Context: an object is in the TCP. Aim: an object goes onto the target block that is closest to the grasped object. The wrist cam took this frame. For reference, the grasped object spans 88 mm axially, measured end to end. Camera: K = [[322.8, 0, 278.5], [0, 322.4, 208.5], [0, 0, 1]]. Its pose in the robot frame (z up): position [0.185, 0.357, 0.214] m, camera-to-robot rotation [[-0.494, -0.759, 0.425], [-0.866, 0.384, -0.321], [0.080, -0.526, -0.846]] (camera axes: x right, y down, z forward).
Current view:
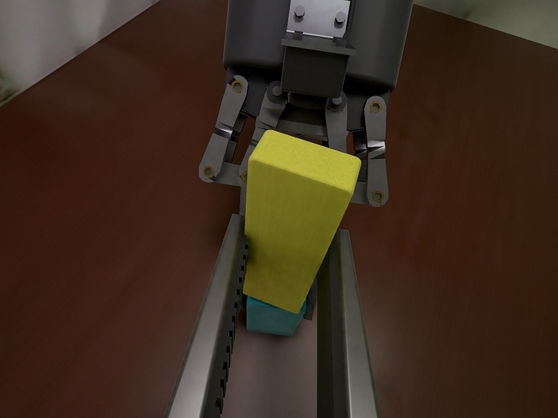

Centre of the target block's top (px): (277, 293)
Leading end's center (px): (274, 291)
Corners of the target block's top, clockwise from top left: (251, 275), (307, 282), (305, 311), (246, 304)
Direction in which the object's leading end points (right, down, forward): [-0.11, 0.60, 0.79]
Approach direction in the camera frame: [-0.08, 0.53, 0.85]
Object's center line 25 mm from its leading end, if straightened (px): (278, 273)
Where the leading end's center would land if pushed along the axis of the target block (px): (273, 292)
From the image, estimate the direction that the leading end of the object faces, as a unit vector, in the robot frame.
[-0.07, 0.08, -0.99]
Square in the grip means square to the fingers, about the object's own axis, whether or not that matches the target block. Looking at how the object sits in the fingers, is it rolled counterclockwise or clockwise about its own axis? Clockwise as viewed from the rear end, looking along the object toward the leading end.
Clockwise
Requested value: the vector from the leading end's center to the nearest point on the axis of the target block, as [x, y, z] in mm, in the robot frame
[-1.0, -1.7, 0.0]
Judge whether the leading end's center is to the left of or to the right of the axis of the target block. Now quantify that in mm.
Left, 1.9 mm
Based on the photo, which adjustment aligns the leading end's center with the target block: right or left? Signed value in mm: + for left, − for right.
-1.9
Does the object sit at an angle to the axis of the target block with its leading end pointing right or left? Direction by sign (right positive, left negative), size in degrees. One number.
-1
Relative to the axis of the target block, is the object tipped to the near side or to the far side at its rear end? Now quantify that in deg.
Far side, 6°
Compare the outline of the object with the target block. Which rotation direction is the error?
Clockwise
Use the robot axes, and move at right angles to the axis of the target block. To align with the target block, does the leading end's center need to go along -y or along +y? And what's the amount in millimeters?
-y, 1.7 mm
